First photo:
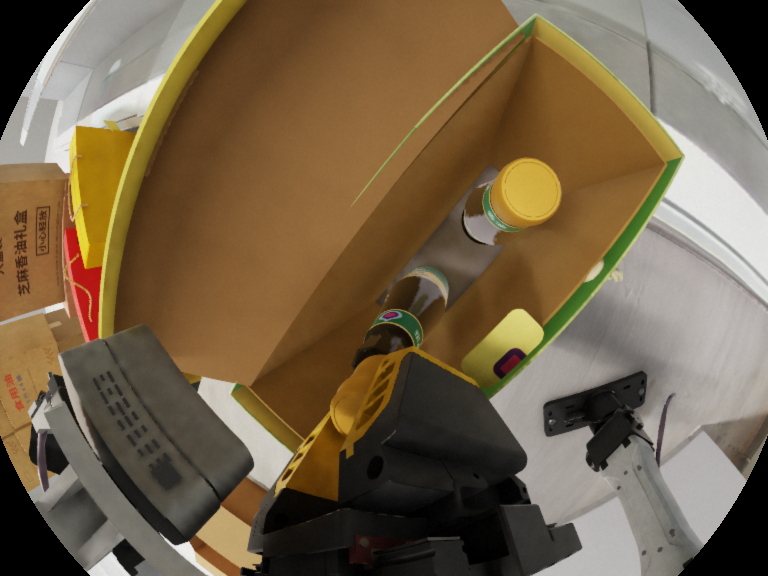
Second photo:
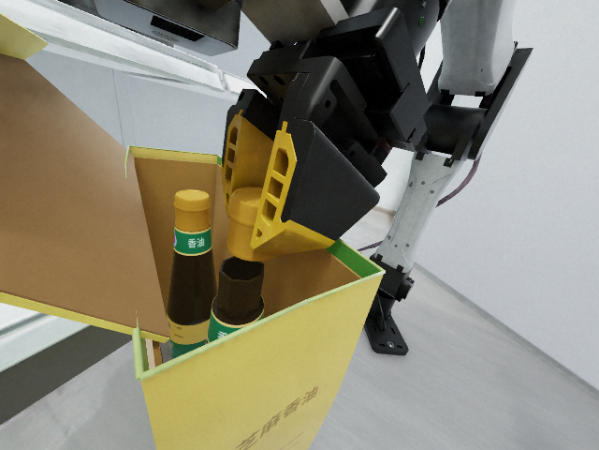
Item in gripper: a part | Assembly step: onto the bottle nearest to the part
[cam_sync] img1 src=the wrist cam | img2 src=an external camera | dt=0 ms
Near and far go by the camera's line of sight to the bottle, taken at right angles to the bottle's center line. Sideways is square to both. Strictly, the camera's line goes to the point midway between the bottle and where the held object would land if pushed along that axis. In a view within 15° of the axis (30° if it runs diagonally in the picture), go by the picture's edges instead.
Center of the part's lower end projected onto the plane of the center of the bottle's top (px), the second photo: x=252, y=260
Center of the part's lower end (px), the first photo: x=385, y=383
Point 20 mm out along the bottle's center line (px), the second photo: x=245, y=239
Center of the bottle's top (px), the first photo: x=374, y=368
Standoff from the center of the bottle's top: 11.8 mm
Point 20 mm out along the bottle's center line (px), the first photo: x=362, y=385
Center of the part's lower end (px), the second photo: x=254, y=245
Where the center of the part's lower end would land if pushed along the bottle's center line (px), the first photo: x=390, y=373
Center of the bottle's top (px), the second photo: x=243, y=267
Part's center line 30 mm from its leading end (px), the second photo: x=259, y=202
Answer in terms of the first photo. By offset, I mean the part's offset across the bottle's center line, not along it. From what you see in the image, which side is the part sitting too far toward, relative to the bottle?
The right
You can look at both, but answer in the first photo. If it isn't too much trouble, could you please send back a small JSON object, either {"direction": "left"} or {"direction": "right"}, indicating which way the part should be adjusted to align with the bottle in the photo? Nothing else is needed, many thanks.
{"direction": "left"}
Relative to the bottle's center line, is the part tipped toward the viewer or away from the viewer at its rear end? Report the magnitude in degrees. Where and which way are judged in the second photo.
Toward, 1°
